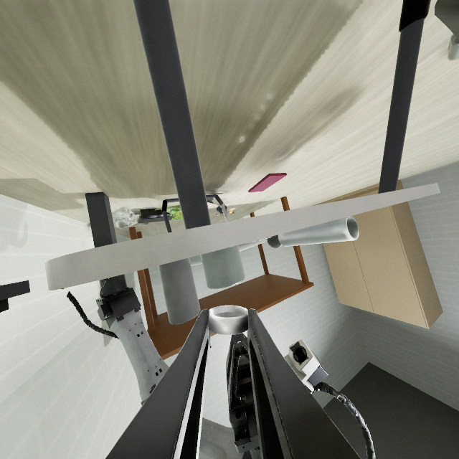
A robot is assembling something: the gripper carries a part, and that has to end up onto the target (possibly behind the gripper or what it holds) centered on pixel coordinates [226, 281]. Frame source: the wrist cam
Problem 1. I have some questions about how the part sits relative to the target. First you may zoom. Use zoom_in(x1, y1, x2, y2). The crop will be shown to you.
zoom_in(160, 230, 260, 330)
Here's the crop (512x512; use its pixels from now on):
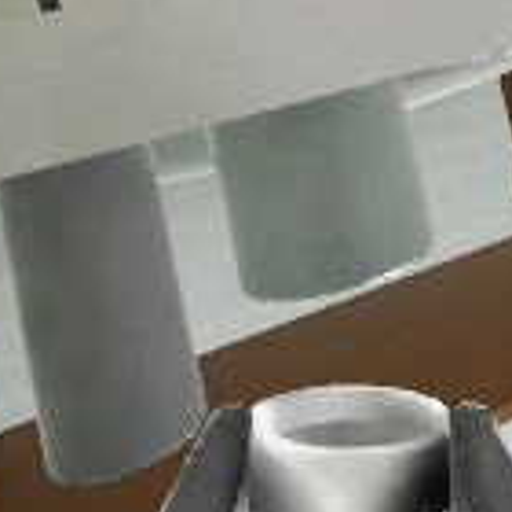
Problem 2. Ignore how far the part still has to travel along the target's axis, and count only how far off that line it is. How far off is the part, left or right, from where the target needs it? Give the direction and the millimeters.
3 mm left
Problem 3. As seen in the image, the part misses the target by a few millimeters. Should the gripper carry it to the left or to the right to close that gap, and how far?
To the right, 3 mm
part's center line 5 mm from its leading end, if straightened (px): (359, 456)
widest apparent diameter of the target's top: 204 px
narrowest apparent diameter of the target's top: 55 px
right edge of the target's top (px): (435, 235)
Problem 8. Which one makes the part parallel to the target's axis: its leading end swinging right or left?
left
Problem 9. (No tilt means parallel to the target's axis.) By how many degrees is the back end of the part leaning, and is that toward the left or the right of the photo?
14°, toward the left.
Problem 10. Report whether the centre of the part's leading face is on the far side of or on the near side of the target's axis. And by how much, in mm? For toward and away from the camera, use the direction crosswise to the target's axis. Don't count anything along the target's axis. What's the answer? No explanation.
near side, 3 mm
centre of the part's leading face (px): (350, 415)
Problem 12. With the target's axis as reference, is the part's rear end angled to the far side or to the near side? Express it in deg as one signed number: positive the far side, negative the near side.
-8
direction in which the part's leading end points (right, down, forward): [0.00, -0.98, 0.22]
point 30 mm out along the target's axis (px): (393, 497)
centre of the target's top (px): (339, 261)
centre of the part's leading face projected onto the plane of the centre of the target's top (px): (318, 274)
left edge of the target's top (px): (239, 288)
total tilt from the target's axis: 16 degrees
